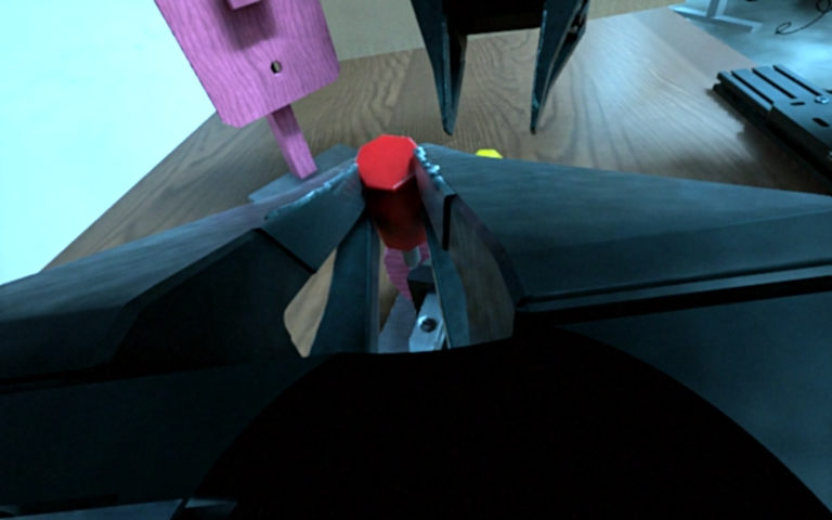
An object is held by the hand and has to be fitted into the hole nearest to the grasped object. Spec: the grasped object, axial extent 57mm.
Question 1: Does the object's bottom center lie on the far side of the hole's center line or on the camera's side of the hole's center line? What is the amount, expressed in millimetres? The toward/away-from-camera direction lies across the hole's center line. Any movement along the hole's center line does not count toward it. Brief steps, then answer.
Bottom at (413, 265), hole at (428, 323)
Gap along the axis ≈ 36.1 mm
Pushed straight in, it lands at (428, 324)
Its miss has a component of 1.0 px towards the camera
Scale that way ≈ 1.94 px/mm
Offset = 1.0 / 1.94 = 0.5 mm
Answer: Camera's side, 0.5 mm
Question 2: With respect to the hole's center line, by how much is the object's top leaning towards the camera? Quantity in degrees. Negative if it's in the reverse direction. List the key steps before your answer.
If it were straight, the object would be seen about 45° from end-on
It's seen about 24° from end-on
Its top leans 45 - 24 = 21° towards the camera, so its bottom points away from the camera
Answer: 21
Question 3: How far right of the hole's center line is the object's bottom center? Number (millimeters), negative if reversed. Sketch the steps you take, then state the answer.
Bottom at (413, 265), hole at (428, 323)
Gap along the axis ≈ 36.1 mm
Pushed straight in, it lands at (428, 324)
Its miss has a component of 0.4 px right
Scale that way ≈ 2.37 px/mm
Offset = 0.4 / 2.37 = 0.2 mm
Answer: 0.2
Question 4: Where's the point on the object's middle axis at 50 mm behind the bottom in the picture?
(392, 179)
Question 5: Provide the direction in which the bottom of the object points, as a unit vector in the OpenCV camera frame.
[0.09, 0.41, 0.91]
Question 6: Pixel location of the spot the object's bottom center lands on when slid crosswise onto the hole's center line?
(413, 264)
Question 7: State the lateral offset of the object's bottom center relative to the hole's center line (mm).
0.5 mm
